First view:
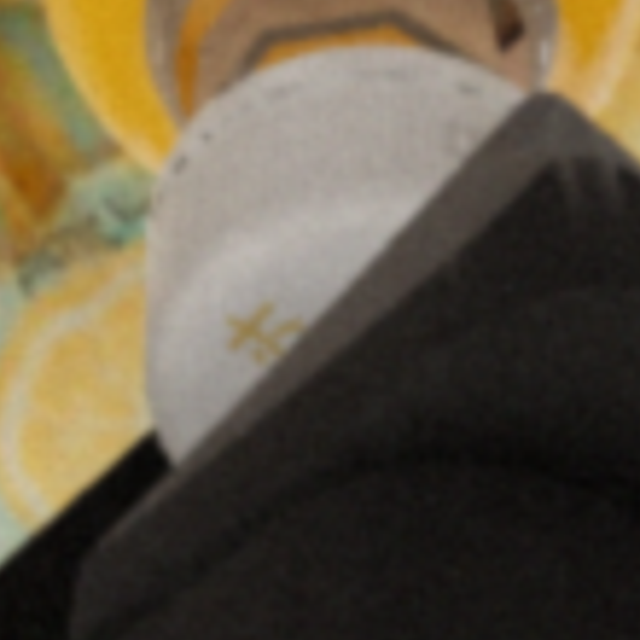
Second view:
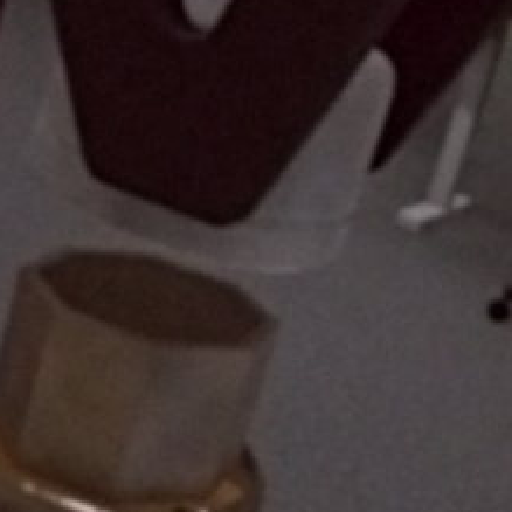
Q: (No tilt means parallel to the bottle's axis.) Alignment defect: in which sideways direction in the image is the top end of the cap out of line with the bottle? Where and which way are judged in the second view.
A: Right
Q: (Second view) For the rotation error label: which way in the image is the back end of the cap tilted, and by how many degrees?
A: Right, 2°
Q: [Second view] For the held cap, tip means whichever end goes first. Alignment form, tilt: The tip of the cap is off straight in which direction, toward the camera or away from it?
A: The tip is off straight by 3° away from the camera.
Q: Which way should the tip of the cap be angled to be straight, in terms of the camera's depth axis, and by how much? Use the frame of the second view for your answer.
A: Toward the camera, 3°
